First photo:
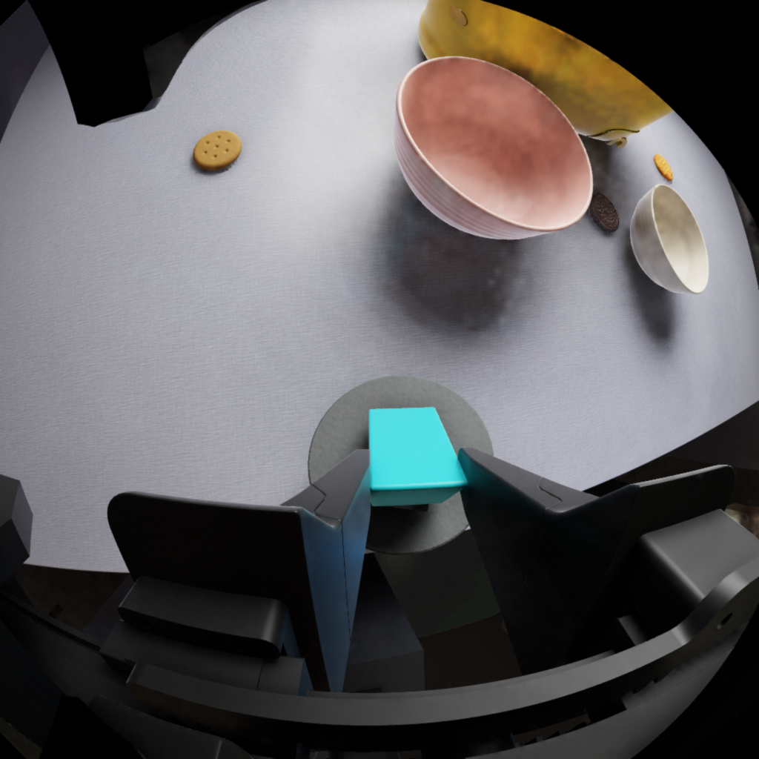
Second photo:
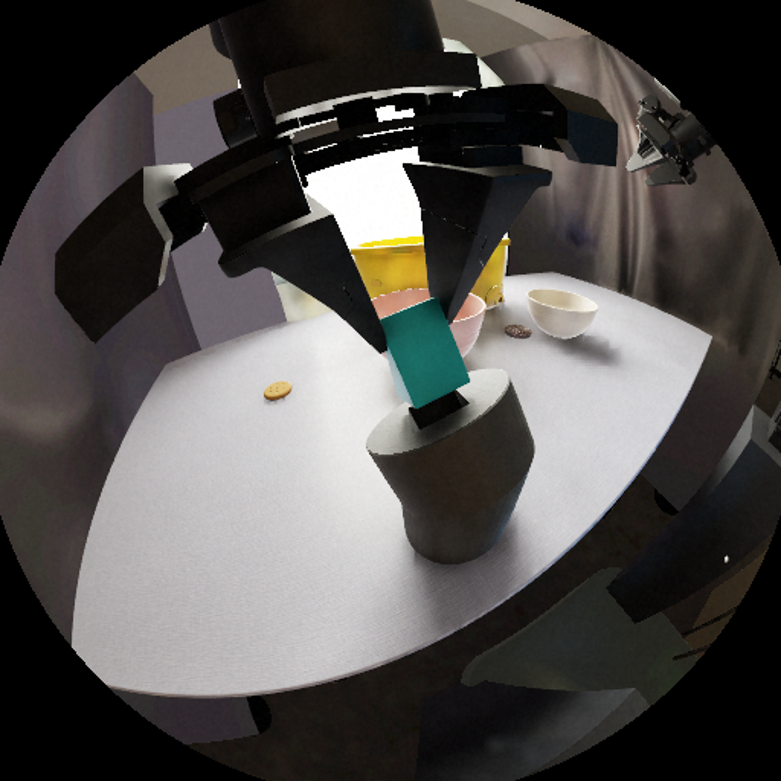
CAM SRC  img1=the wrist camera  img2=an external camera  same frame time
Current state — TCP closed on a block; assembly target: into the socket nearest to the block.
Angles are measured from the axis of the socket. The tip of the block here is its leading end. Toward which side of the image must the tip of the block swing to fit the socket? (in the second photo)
Right

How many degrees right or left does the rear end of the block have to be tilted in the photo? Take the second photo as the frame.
5° left.

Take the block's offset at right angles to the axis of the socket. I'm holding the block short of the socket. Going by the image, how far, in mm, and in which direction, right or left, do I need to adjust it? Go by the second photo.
2 mm, left

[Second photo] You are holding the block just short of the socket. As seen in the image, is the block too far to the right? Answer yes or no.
Yes

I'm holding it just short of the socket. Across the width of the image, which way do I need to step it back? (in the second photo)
To the left.
